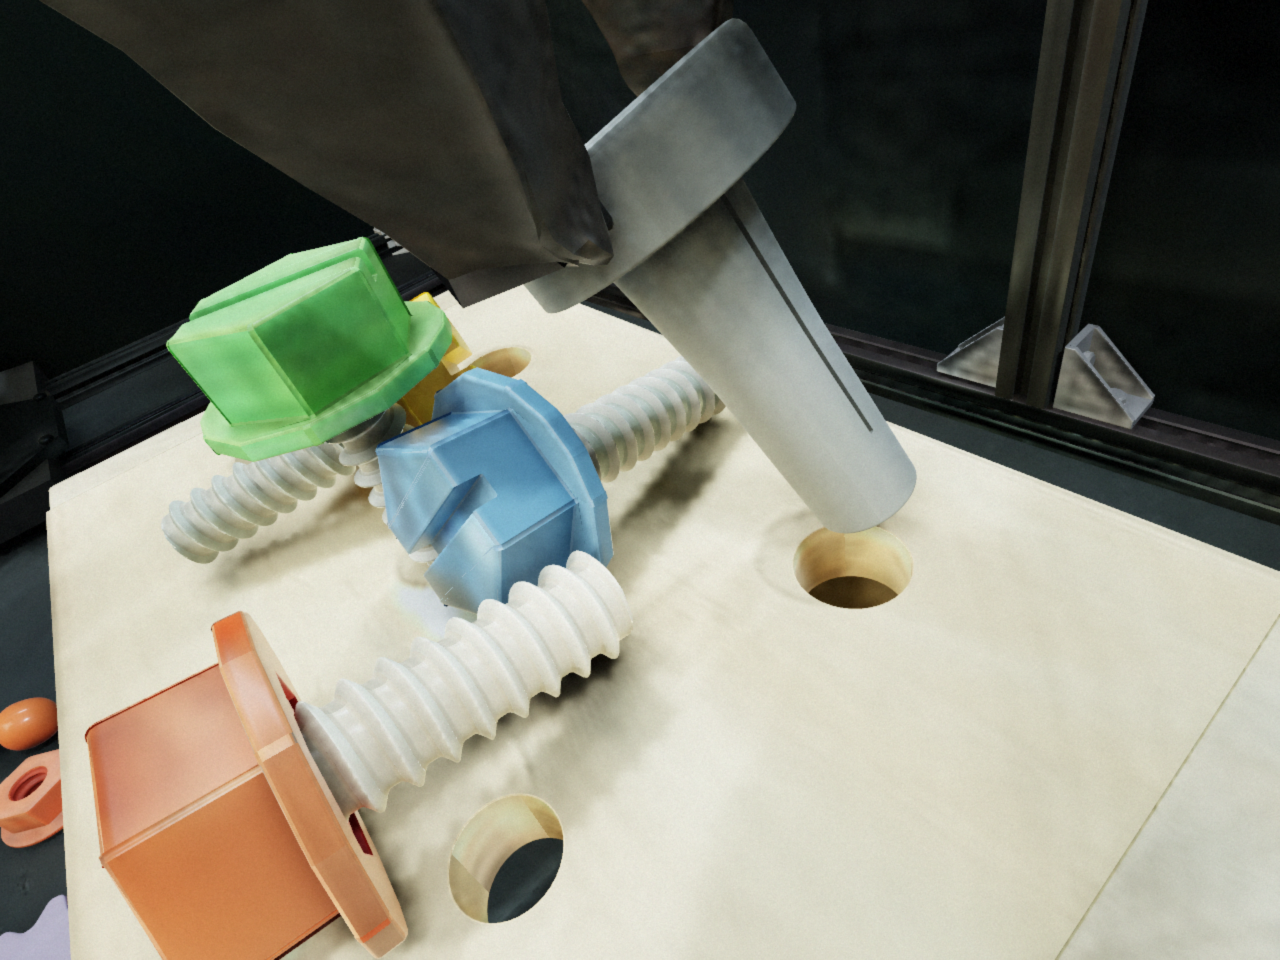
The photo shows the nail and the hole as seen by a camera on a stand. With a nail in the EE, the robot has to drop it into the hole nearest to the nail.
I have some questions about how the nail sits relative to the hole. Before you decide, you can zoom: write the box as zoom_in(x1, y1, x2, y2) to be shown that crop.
zoom_in(570, 150, 1130, 710)
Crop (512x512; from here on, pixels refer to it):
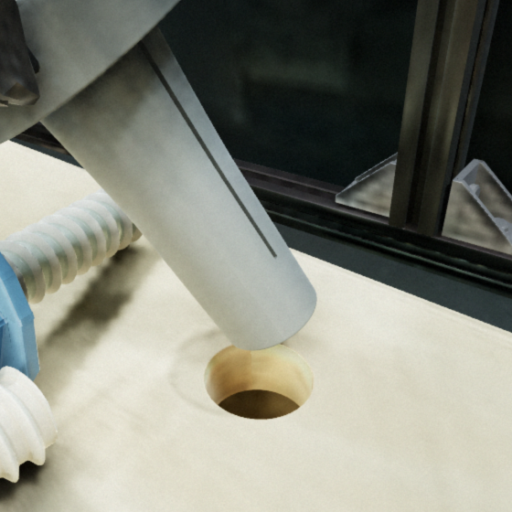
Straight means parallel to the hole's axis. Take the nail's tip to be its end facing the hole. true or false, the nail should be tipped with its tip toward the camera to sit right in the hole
false
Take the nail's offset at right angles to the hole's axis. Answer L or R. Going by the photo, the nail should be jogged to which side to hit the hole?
L
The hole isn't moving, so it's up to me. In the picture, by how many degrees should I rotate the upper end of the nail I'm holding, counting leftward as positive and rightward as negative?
-27°
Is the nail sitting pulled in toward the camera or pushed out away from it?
Pushed out away from the camera, 5.9 mm.
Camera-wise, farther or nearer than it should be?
Farther
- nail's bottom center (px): [271, 315]
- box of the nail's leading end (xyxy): [227, 280, 318, 352]
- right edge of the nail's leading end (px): [318, 297]
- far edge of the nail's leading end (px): [270, 285]
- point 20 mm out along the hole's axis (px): [254, 271]
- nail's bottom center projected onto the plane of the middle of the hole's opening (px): [271, 348]
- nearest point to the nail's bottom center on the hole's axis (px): [256, 343]
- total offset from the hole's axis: 6.3 mm
